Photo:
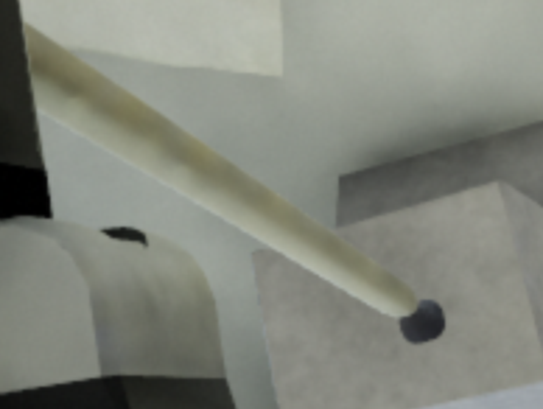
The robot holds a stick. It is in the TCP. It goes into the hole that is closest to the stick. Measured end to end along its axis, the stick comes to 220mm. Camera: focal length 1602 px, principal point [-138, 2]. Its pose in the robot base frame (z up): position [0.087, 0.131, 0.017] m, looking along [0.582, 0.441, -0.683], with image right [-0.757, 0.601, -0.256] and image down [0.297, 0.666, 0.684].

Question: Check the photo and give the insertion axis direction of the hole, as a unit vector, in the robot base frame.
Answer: [0.00, 0.91, -0.41]

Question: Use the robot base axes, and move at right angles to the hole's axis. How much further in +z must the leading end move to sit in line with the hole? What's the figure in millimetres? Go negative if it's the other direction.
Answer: -1

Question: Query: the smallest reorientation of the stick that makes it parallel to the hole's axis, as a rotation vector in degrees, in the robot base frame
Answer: [-2, 1, 3]

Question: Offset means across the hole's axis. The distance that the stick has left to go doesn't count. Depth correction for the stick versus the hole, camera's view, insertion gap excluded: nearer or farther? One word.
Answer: farther

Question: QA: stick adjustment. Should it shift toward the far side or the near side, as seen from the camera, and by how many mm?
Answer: Far side, 3 mm

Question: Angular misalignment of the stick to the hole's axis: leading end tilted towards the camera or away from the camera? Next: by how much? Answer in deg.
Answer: Away, 1 deg

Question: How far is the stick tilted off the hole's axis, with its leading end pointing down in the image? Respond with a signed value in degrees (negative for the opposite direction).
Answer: 3

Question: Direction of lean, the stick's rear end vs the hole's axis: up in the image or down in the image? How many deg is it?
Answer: Up, 3 deg

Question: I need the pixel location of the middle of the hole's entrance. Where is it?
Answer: [421, 321]

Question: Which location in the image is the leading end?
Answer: [405, 304]

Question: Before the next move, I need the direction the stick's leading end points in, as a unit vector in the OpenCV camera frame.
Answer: [0.62, 0.37, 0.70]

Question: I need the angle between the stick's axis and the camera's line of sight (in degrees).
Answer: 25 deg

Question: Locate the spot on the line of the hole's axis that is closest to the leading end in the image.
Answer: [381, 302]

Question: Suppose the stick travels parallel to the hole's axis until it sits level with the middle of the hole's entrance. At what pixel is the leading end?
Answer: [445, 323]
